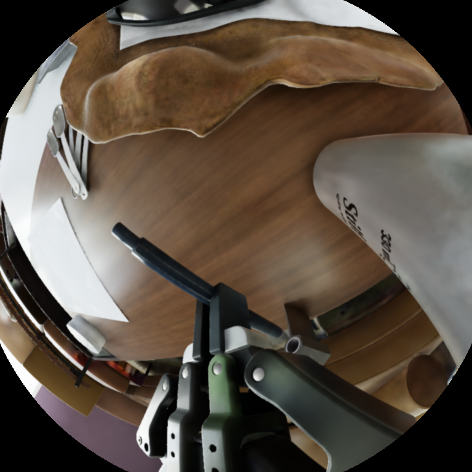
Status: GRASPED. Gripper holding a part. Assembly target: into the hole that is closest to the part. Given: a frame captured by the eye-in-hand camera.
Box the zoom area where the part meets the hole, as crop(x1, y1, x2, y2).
crop(230, 290, 330, 390)
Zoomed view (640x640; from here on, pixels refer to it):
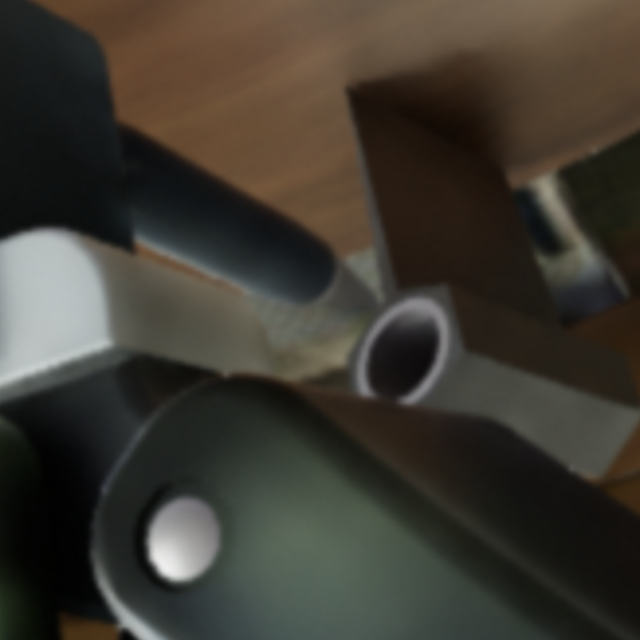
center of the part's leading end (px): (377, 305)
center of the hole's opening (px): (402, 354)
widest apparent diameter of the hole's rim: 100 px
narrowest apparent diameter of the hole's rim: 65 px
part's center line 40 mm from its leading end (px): (183, 212)
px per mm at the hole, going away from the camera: 5.0
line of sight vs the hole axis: 48 degrees
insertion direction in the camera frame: [0.82, 0.55, 0.15]
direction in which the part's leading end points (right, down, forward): [0.69, 0.61, 0.40]
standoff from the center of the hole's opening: 6.0 mm
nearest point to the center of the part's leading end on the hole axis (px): (369, 342)
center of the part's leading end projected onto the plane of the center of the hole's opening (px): (409, 318)
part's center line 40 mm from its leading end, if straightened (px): (123, 192)
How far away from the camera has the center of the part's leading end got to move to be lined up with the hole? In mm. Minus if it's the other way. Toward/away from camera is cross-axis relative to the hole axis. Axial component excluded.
-1.7
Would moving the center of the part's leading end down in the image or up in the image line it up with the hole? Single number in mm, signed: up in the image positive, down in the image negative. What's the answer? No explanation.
-4.7
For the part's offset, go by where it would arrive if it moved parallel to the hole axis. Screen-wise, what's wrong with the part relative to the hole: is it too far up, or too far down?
It's too far up on the screen.
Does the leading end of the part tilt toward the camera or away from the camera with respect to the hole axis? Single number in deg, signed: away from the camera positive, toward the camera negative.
17
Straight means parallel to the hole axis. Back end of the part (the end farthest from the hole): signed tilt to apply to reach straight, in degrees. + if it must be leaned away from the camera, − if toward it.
17°
